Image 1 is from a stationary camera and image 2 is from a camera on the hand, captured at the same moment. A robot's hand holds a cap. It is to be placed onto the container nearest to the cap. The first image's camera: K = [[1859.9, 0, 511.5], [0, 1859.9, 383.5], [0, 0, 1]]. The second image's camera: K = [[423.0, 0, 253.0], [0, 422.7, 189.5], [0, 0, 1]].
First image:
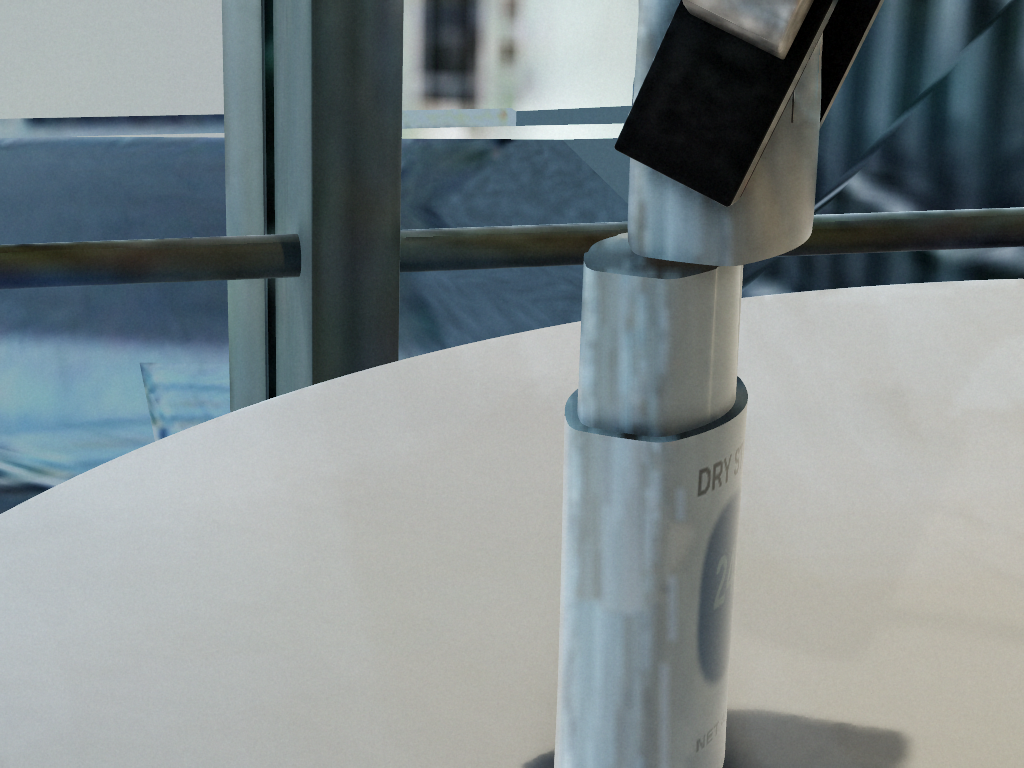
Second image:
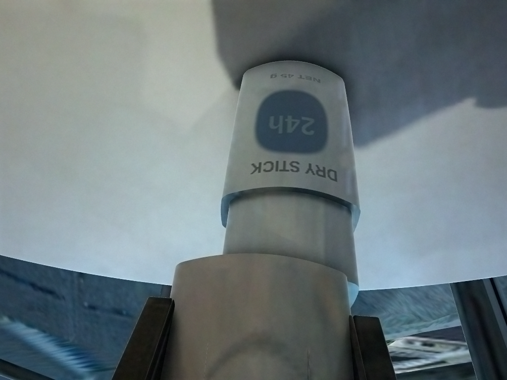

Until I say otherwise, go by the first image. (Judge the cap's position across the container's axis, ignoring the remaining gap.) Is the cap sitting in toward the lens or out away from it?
out
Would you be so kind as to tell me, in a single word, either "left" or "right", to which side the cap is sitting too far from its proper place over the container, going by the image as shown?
right
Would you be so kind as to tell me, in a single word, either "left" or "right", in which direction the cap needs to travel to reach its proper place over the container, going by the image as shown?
left
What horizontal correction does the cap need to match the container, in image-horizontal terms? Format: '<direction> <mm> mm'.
left 9.4 mm
